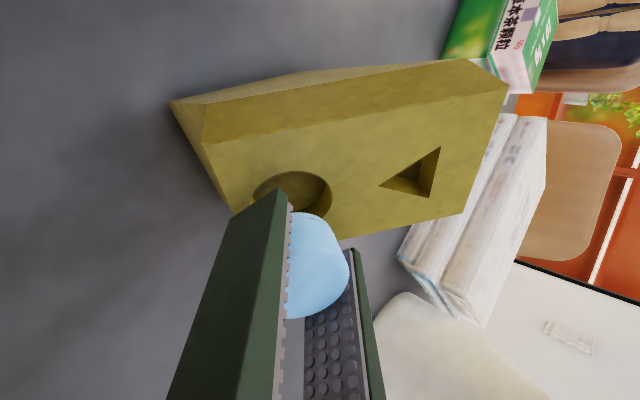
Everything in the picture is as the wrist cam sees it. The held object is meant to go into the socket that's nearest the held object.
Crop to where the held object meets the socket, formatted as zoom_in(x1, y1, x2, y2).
zoom_in(150, 130, 390, 370)
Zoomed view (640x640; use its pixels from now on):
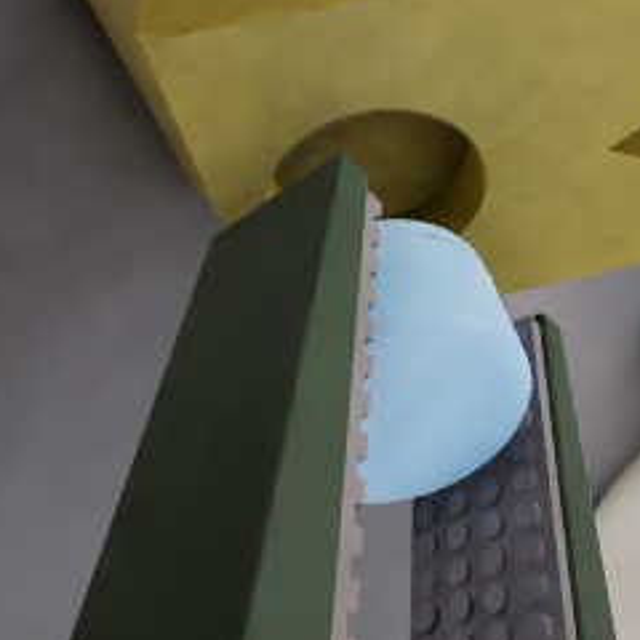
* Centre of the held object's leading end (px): x=379, y=314
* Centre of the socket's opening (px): x=379, y=196
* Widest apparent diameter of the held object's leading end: 235 px
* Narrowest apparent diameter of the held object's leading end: 173 px
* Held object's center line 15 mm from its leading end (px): x=403, y=395
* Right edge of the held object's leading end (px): x=489, y=286
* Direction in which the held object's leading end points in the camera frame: [-0.27, -0.52, 0.81]
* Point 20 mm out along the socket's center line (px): x=400, y=304
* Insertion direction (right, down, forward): [-0.20, -0.68, 0.71]
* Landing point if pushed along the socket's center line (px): x=364, y=225
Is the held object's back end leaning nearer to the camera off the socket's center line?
Yes
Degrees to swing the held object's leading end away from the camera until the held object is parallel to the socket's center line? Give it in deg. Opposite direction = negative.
-11
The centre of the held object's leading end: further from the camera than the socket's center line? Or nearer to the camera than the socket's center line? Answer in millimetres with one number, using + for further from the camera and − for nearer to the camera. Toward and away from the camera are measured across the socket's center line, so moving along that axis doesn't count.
5.4
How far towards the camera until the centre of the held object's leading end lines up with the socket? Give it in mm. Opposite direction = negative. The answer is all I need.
5.4
